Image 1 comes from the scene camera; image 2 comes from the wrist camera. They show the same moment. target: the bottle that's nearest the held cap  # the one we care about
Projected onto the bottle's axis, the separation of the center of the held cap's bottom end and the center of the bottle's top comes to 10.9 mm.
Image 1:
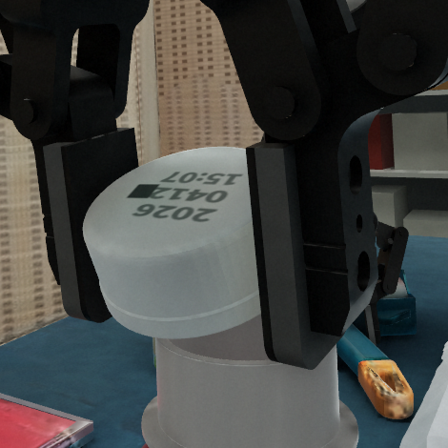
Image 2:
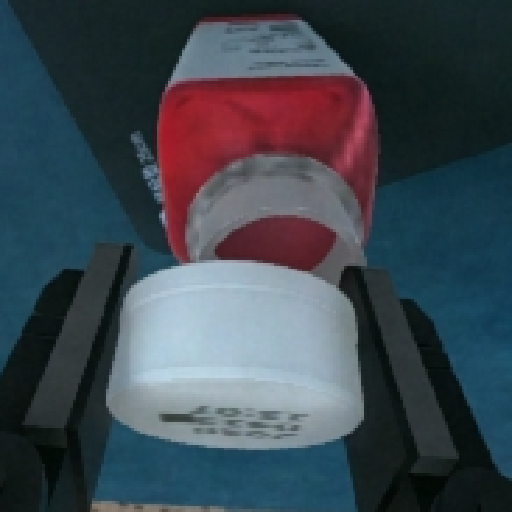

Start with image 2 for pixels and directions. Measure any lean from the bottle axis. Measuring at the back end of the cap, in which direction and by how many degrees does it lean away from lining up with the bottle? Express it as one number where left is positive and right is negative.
+4°

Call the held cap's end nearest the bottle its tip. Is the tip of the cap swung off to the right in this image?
Yes.

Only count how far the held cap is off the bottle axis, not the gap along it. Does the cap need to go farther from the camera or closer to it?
Farther from the camera, by 1.0 mm.

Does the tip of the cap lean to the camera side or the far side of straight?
It leans to the camera side, by 24°.

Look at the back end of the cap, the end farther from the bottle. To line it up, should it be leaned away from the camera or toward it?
Toward it

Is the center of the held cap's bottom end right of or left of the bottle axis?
Left

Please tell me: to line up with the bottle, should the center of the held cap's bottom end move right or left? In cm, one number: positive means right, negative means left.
+0.84
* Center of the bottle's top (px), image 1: (243, 328)
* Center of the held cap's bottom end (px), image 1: (202, 267)
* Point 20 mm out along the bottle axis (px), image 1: (239, 223)
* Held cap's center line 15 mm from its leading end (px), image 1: (181, 202)
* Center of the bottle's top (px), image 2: (280, 282)
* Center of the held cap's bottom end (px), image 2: (237, 319)
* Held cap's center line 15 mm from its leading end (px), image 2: (234, 409)
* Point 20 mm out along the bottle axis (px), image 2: (291, 360)
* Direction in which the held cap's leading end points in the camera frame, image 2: [0.05, -0.78, 0.63]
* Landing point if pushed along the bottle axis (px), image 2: (237, 281)
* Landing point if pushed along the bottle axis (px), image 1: (204, 322)
